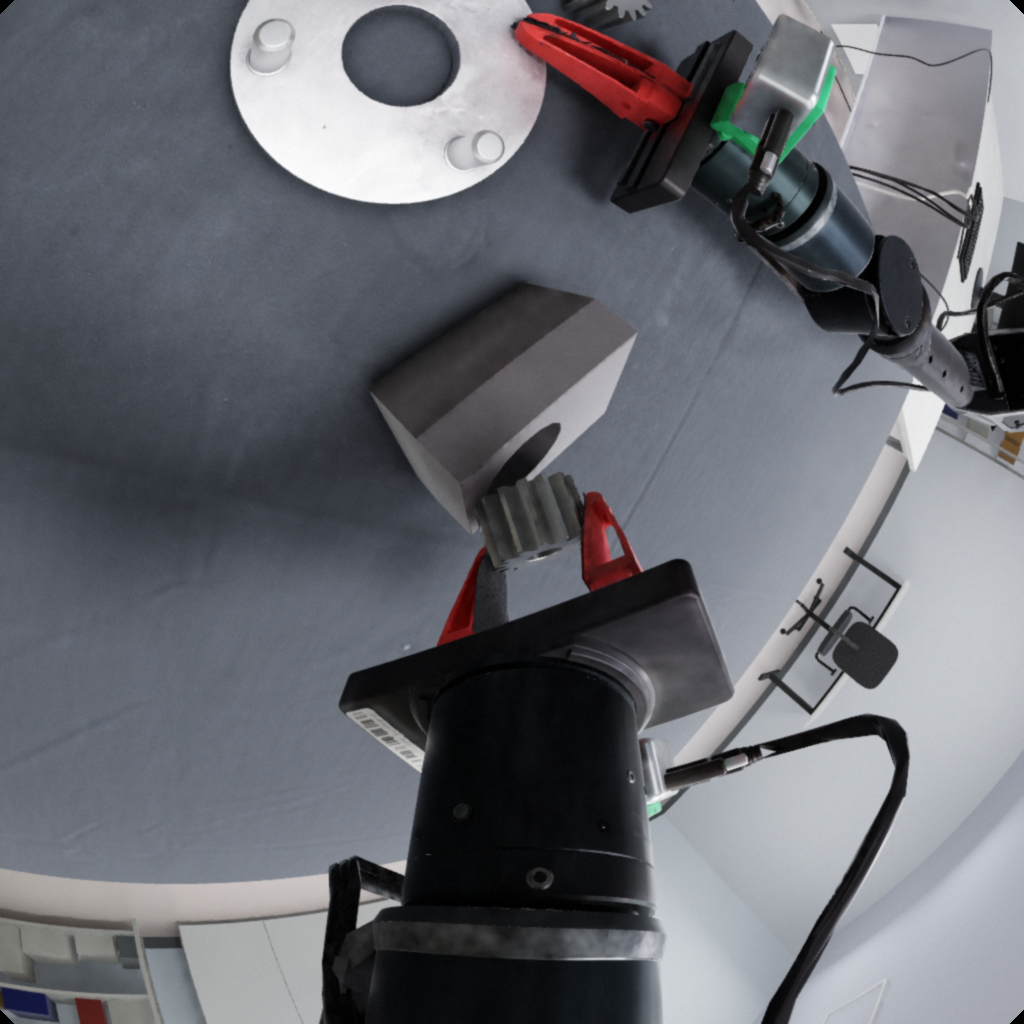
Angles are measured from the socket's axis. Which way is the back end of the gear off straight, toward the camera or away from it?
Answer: Toward the camera, by 8°.

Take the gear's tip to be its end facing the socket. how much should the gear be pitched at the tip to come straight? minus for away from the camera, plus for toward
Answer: +8°

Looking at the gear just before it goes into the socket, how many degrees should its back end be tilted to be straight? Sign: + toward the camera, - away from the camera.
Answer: -8°

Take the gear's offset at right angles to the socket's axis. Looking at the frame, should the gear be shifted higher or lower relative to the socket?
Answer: Higher

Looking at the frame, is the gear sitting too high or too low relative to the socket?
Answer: Too low

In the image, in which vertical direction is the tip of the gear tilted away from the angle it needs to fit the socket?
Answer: Up

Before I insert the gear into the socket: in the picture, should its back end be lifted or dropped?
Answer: Lifted

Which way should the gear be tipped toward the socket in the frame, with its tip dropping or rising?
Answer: dropping
